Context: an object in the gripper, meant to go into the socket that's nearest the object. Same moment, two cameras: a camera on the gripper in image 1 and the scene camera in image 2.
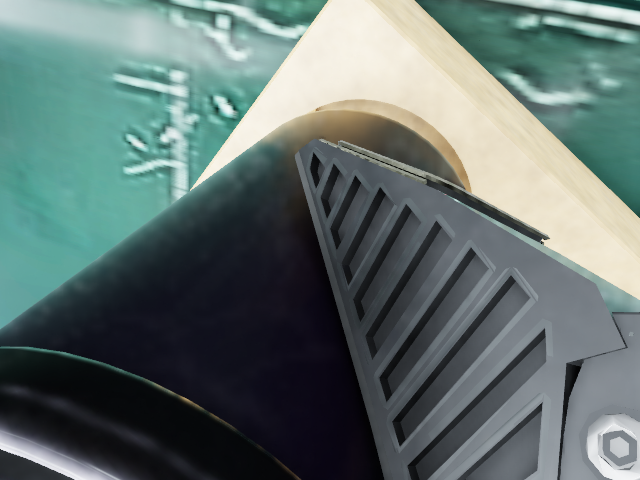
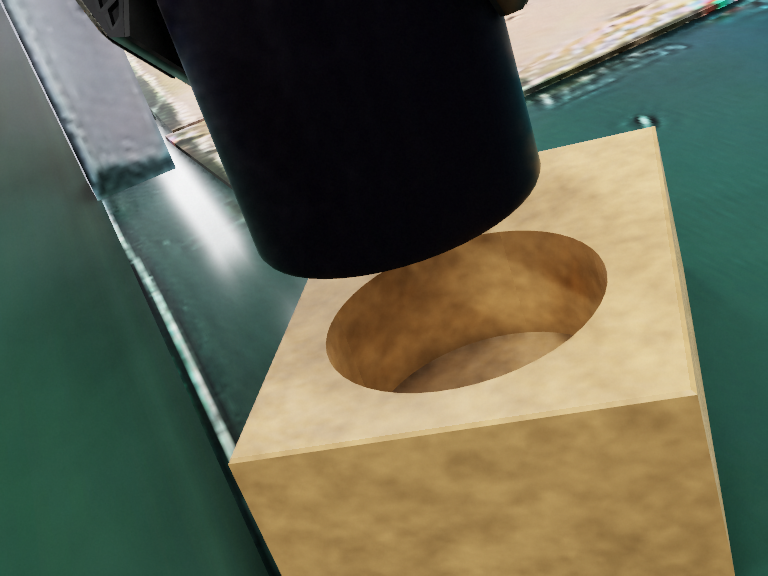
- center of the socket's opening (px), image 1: (362, 206)
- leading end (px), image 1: (349, 230)
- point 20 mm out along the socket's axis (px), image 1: (344, 235)
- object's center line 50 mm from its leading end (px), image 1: (270, 355)
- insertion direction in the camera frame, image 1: [0.32, -0.44, 0.84]
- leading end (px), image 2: (396, 202)
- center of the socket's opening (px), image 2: (462, 303)
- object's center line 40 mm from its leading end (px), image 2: (336, 16)
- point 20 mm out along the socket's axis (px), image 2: (437, 224)
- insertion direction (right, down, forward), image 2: [0.30, 0.84, 0.45]
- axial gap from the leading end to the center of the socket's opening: 27 mm
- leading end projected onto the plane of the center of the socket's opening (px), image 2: (433, 311)
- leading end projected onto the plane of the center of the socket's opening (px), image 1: (374, 190)
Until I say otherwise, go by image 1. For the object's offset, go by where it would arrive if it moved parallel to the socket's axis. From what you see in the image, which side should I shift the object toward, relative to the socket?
The left
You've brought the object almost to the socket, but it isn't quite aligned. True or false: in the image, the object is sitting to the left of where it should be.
False
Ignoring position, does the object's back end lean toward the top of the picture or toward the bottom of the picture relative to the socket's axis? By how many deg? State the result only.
down, 1 degree
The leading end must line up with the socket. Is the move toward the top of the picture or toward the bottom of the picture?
down
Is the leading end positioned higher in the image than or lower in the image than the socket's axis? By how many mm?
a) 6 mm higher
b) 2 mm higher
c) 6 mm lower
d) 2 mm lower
a
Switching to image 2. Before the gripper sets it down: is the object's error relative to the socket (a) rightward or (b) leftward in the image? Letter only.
b
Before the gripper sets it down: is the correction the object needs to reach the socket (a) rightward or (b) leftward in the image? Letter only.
a
